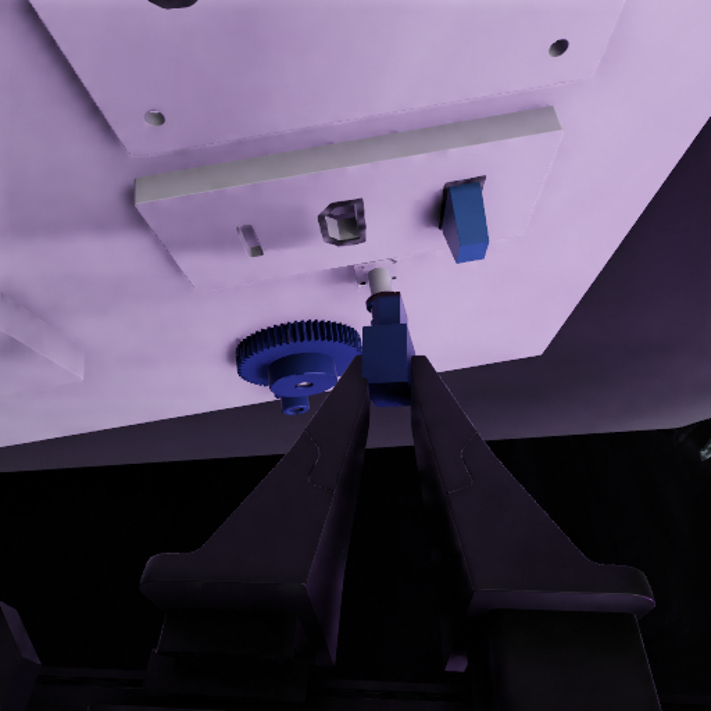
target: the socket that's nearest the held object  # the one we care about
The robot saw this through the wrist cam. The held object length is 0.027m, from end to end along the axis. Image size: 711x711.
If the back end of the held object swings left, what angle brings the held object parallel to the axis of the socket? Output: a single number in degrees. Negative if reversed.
-10
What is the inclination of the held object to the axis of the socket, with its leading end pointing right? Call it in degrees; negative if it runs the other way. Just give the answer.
+10
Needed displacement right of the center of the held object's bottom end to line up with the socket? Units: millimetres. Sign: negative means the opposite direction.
-9
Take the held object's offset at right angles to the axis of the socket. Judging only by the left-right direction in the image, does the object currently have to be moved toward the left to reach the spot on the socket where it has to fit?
Yes
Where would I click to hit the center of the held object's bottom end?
[390, 306]
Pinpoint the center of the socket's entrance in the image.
[342, 225]
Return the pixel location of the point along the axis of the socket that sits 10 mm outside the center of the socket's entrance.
[347, 252]
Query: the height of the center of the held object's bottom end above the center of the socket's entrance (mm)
30 mm
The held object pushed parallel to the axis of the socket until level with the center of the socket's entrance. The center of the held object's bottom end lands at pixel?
[373, 219]
